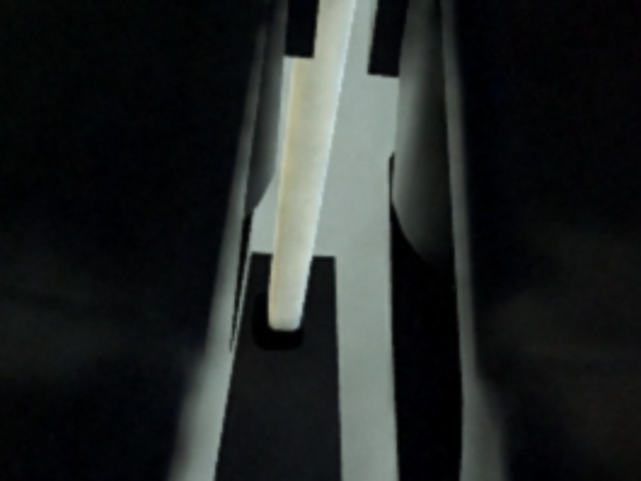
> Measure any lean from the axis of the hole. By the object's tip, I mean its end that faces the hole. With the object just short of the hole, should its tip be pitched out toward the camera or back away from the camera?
Out toward the camera
